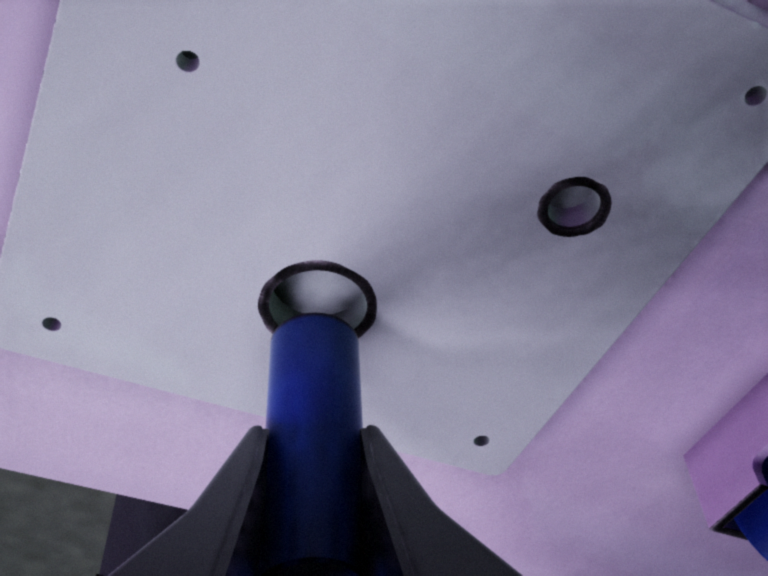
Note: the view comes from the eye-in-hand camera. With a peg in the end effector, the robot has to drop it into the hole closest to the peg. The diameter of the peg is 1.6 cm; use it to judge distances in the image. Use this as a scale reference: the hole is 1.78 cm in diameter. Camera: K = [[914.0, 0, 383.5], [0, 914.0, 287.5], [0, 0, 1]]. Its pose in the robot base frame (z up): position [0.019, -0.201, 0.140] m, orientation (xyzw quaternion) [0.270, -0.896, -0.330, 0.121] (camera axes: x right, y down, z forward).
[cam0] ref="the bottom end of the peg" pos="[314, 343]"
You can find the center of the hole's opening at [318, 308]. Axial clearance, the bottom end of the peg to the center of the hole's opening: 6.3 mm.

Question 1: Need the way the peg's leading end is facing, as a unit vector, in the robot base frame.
[0.01, 0.01, -1.00]

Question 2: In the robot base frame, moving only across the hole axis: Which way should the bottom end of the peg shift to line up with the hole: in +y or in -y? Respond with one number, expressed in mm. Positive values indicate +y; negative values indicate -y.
-2.7

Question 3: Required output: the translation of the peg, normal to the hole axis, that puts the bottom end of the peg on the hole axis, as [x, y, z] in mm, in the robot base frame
[1.1, -2.7, 0.0]

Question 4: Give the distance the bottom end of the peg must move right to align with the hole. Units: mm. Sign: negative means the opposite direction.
0.5

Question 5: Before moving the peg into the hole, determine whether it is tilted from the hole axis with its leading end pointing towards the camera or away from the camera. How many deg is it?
away, 0.4°

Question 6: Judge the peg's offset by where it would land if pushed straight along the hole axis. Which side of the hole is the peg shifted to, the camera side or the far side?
The far side, 2.9 mm.

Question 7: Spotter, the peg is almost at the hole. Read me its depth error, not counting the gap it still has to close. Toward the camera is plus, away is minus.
-2.9 mm

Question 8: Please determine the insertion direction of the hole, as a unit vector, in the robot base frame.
[0.00, 0.00, -1.00]

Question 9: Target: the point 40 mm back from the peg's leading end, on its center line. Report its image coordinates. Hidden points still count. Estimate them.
[313, 531]

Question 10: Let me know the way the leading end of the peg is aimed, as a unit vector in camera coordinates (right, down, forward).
[-0.05, -0.65, 0.76]

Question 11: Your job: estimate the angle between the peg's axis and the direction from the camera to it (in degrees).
44.1°

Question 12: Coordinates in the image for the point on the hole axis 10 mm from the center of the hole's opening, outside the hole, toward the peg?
[317, 346]

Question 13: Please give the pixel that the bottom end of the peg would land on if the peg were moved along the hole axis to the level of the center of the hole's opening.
[315, 319]

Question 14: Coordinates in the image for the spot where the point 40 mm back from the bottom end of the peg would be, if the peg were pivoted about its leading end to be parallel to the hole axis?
[309, 533]
